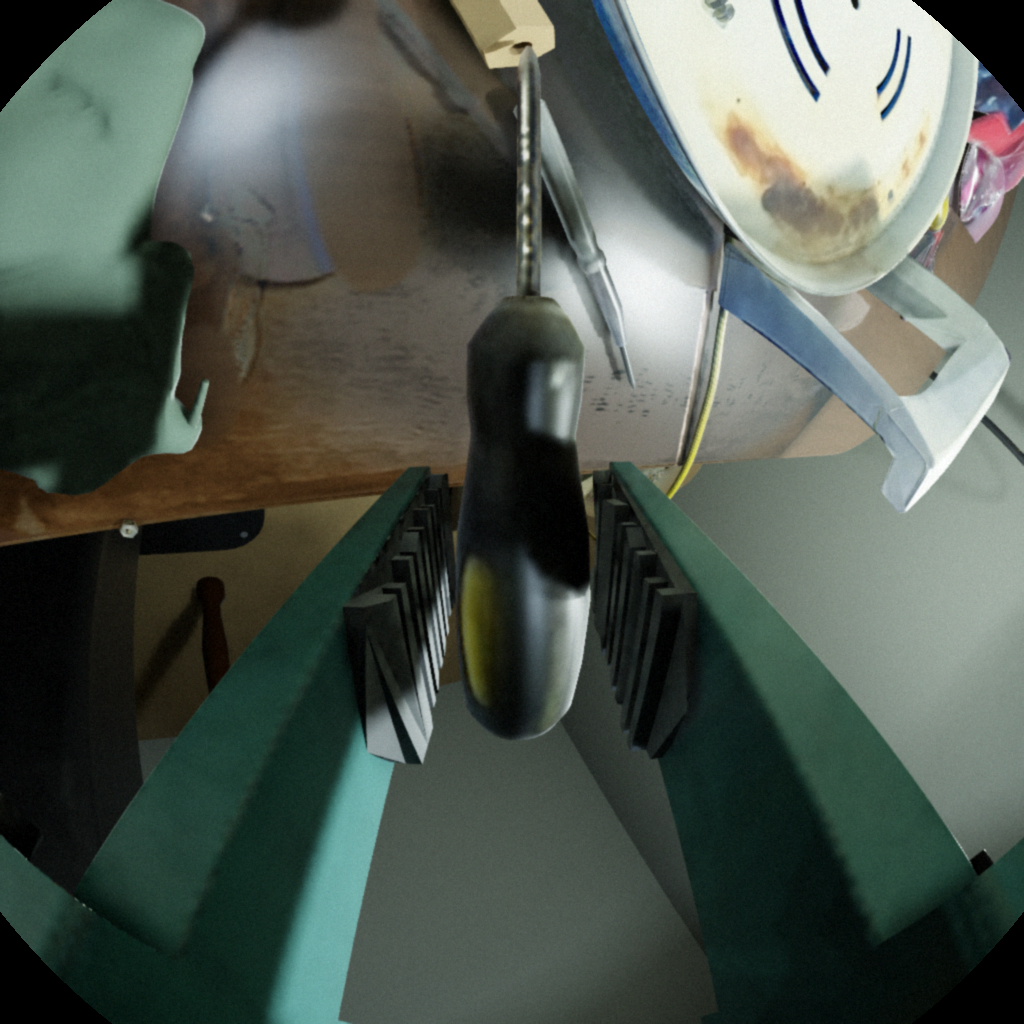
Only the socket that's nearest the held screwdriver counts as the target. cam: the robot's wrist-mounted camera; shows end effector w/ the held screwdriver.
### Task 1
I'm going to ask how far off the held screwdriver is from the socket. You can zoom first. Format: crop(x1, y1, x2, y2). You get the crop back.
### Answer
crop(430, 0, 650, 220)
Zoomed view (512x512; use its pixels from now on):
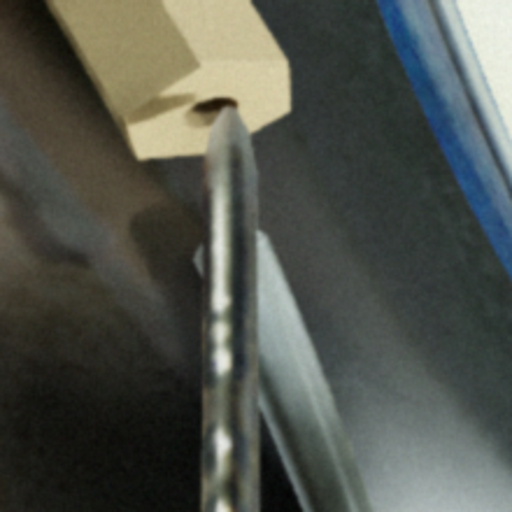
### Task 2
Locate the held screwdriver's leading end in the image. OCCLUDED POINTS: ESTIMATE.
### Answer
[229, 110]
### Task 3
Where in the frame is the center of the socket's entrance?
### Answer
[210, 112]
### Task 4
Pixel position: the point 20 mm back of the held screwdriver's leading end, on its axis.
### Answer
[226, 293]
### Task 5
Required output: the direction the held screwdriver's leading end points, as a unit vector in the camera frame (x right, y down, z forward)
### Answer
[0.02, -0.94, -0.35]
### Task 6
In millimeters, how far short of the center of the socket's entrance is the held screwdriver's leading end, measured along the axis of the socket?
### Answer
3 mm
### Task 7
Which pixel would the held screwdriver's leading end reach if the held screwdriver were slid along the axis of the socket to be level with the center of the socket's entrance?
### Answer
[217, 89]
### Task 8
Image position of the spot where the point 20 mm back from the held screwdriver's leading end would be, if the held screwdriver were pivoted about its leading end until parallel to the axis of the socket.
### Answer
[326, 292]
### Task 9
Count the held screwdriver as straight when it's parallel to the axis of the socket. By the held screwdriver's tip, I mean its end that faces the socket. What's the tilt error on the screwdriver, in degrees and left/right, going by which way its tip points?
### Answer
20° right
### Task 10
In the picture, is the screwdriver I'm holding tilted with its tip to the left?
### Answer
No
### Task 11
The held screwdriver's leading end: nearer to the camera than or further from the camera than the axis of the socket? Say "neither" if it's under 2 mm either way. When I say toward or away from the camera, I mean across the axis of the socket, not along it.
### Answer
nearer
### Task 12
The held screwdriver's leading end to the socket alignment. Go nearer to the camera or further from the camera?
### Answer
further
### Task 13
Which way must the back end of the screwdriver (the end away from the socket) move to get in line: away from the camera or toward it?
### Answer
Away from the camera
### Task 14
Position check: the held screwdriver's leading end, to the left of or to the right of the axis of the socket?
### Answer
right
